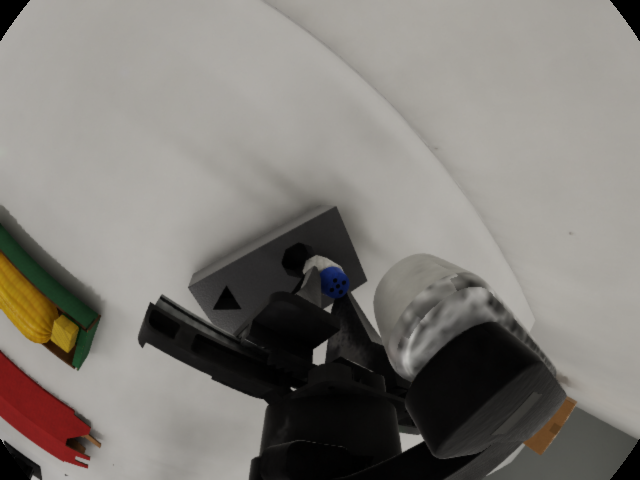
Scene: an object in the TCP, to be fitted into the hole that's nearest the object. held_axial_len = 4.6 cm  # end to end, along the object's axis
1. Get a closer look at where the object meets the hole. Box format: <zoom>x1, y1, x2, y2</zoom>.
<zoom>260, 200, 380, 320</zoom>
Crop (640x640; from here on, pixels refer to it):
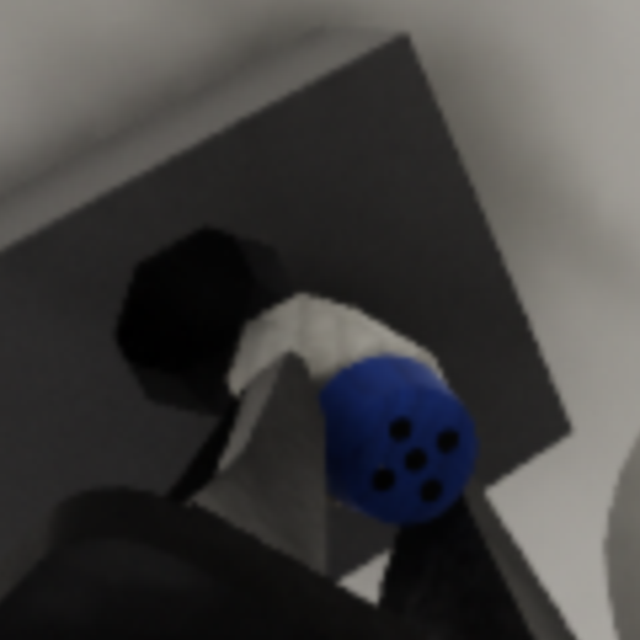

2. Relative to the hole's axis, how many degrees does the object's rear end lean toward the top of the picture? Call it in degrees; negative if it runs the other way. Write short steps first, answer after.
Leading end at [301, 369]
30 mm back along its center line: [370, 423]
If it were straight, that would be at [380, 429]
The difference has a component of 6.2 px toward the top of the picture
At about 7.32 px/mm, that's 6.2 / 7.32 = 0.8 mm
Its rear end leans asin(0.8 / 30) = 2° that way, so its leading end points toward the bottom of the picture
Final answer: 2

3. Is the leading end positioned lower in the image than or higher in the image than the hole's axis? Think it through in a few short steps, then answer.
Leading end at [301, 369], hole at [210, 323]
Gap along the axis ≈ 8.6 mm
Pushed straight in, it lands at [283, 354]
Its miss has a component of 37.5 px toward the bottom of the picture
Scale that way ≈ 6.32 px/mm
Offset = 37.5 / 6.32 = 5.9 mm
Final answer: Lower

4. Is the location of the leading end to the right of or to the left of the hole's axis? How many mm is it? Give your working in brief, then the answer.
Leading end at [301, 369], hole at [210, 323]
Gap along the axis ≈ 8.6 mm
Pushed straight in, it lands at [283, 354]
Its miss has a component of 72.4 px to the right
Scale that way ≈ 6.27 px/mm
Offset = 72.4 / 6.27 = 11.5 mm
Final answer: 11.5 mm right

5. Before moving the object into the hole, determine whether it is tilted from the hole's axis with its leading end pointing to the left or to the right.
Right

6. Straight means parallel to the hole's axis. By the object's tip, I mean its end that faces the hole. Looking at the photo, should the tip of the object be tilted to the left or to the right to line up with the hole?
To the left.
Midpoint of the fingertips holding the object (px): [352, 427]
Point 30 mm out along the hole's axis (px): [273, 376]
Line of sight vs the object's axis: 22°
